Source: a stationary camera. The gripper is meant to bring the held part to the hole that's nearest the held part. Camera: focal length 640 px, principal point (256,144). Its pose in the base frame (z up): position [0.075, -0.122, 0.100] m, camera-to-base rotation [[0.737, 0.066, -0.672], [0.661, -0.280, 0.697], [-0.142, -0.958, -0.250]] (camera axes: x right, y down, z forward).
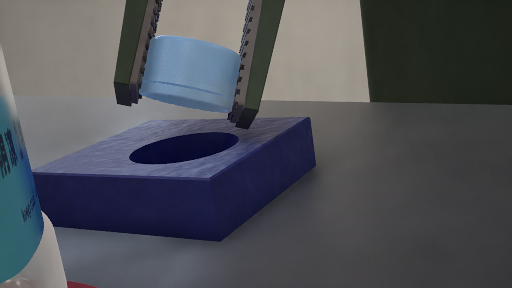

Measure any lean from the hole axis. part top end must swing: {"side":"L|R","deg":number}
{"side":"L","deg":21}
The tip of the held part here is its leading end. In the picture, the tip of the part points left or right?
left
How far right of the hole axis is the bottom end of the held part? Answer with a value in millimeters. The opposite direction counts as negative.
3
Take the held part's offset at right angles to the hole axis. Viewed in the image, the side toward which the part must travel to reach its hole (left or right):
Left
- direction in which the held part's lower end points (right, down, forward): [-0.19, 0.98, -0.05]
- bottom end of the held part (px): (185,103)
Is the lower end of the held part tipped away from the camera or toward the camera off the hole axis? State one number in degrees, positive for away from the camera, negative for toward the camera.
-16
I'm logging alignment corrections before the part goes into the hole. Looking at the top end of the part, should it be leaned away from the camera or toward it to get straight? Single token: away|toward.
toward
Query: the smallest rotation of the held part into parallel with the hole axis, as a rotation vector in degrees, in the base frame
[26, -2, 0]
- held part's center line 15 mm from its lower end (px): (194,58)
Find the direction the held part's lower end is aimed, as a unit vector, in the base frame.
[-0.04, -0.44, -0.90]
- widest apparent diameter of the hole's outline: 111 px
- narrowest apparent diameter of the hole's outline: 26 px
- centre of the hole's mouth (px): (184,147)
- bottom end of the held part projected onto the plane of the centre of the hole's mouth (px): (193,145)
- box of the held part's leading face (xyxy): [138, 92, 232, 113]
